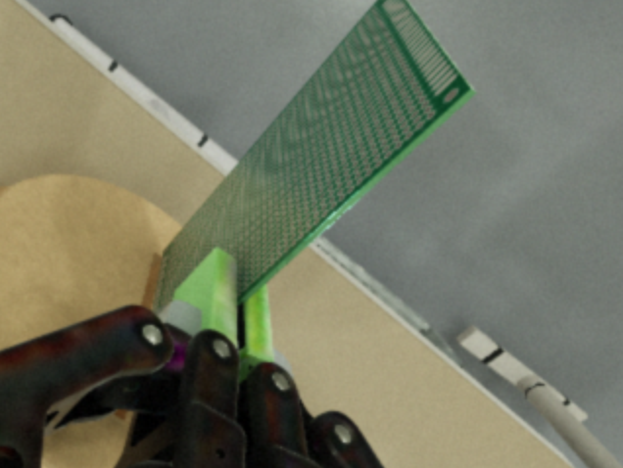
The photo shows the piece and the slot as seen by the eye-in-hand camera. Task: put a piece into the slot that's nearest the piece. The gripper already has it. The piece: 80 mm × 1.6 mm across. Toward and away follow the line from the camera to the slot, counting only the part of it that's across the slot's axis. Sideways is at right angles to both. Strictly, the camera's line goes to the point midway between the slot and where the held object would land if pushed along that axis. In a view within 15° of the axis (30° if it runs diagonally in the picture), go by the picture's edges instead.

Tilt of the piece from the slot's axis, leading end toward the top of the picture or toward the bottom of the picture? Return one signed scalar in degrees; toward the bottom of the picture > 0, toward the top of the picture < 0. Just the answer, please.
8
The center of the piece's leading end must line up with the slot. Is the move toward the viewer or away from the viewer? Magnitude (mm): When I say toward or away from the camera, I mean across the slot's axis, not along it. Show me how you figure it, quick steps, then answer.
Leading end at (152, 314), slot at (141, 325)
Gap along the axis ≈ 5.3 mm
Pushed straight in, it lands at (144, 320)
Its miss has a component of 4.7 px away from the viewer
Scale that way ≈ 1.73 px/mm
Offset = 4.7 / 1.73 = 2.7 mm
So: 2.7 mm toward
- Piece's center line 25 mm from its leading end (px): (191, 273)
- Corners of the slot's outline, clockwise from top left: (154, 251), (162, 257), (124, 420), (113, 414)
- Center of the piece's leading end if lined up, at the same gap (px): (150, 318)
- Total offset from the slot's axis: 2.8 mm
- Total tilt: 8°
